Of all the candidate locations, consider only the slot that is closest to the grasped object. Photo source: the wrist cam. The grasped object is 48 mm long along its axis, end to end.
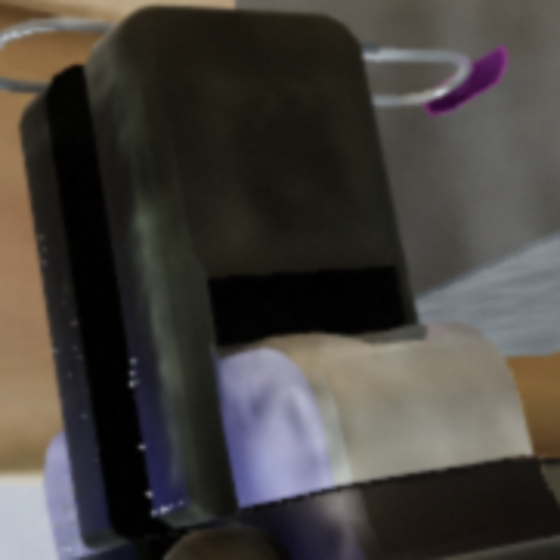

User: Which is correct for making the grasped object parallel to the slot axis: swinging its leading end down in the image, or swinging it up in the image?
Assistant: Down
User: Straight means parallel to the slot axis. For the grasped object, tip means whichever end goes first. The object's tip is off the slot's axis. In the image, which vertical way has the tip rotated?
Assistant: Up
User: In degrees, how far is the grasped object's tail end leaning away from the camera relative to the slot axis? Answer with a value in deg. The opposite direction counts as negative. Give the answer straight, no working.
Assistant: -1
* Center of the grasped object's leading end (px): (461, 81)
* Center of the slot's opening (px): (465, 85)
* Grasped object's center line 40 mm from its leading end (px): (71, 65)
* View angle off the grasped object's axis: 50°
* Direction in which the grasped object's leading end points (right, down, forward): [0.83, 0.02, 0.56]
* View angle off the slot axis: 51°
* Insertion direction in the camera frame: [0.83, 0.08, 0.55]
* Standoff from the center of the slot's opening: 1 mm
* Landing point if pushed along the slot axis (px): (468, 82)
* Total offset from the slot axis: 1 mm
